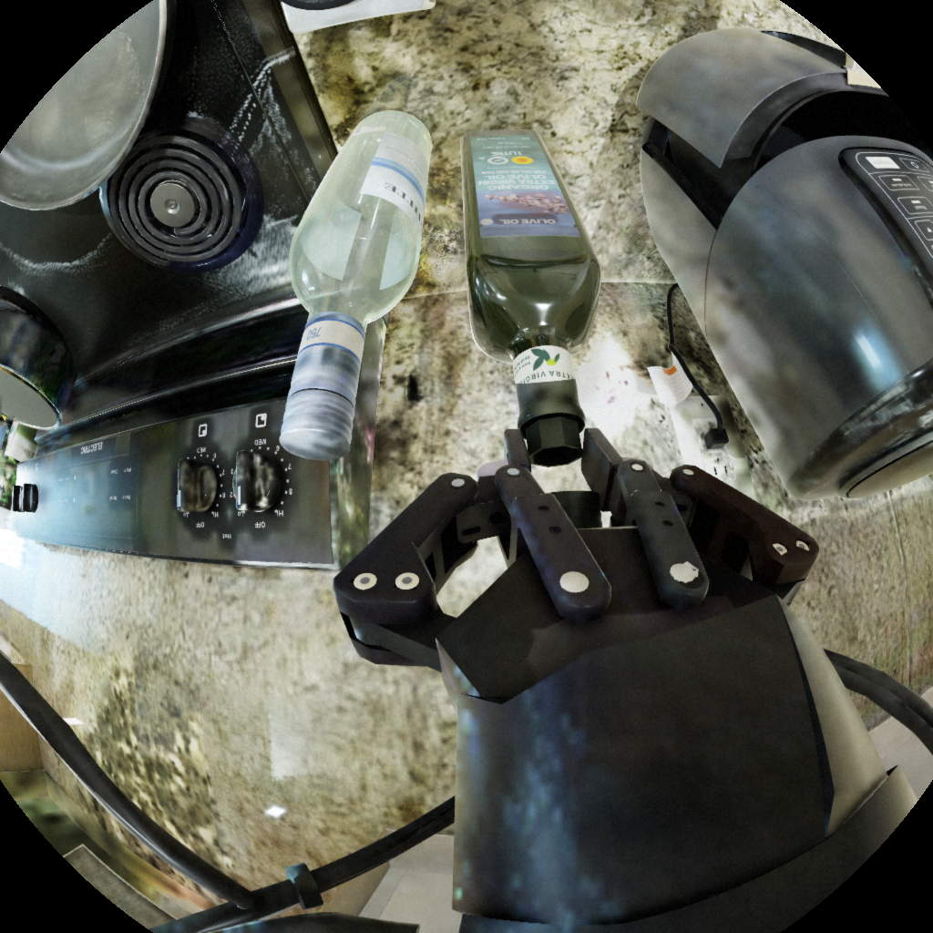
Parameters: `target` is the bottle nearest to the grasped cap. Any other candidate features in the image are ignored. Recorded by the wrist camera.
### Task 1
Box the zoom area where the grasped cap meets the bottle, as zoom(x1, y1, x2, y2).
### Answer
zoom(470, 360, 630, 520)
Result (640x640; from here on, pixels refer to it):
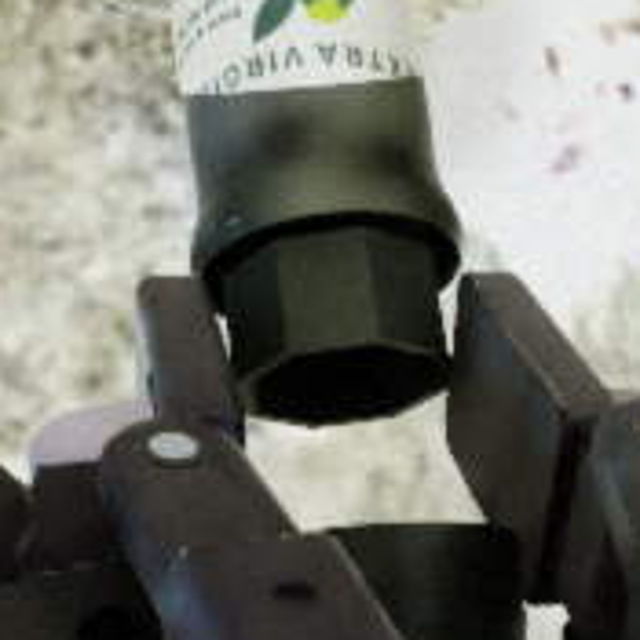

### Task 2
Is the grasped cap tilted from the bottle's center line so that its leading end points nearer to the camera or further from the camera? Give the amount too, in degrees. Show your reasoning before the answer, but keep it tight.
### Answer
If it were straight, the grasped cap would be seen about 74° from end-on
It's seen about 81° from end-on
Its tail end leans 81 - 74 = 7° further from the camera, so its leading end points nearer to the camera
So: nearer, 7°

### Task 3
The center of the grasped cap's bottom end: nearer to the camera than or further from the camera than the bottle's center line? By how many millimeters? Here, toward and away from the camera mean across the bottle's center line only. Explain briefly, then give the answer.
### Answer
Leading end at (366, 549), bottle at (344, 386)
Gap along the axis ≈ 22.8 mm
Pushed straight on, it lands at (342, 343)
Its miss has a component of 43.2 px nearer to the camera
Scale that way ≈ 3.62 px/mm
Offset = 43.2 / 3.62 = 11.9 mm
So: nearer, 11.9 mm

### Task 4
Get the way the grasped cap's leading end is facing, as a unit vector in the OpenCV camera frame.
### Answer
[-0.03, -0.97, 0.24]

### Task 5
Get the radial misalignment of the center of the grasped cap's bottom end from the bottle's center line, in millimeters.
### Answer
11.9 mm
